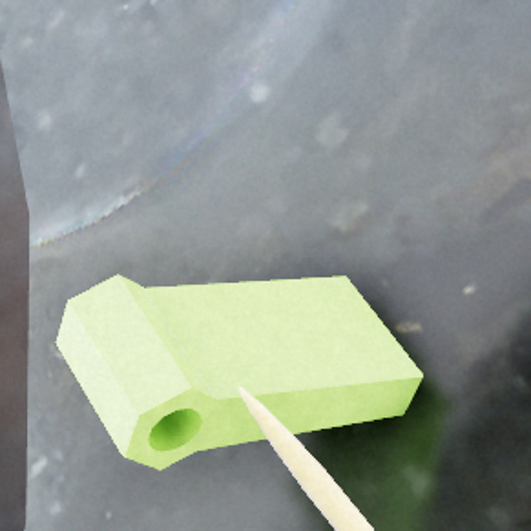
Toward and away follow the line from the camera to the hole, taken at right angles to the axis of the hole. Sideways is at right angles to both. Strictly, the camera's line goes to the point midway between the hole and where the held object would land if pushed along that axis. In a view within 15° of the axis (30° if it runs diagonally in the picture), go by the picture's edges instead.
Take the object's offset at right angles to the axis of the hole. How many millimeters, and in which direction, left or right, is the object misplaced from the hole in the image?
12.0 mm, right
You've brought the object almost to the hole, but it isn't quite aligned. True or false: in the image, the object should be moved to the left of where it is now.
True
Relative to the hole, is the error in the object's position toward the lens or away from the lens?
Toward the lens
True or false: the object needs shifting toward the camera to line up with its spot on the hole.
False
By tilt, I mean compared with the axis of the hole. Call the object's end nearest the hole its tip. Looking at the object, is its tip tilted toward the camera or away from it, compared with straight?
away
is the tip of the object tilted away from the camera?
yes
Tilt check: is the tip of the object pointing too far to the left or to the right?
left
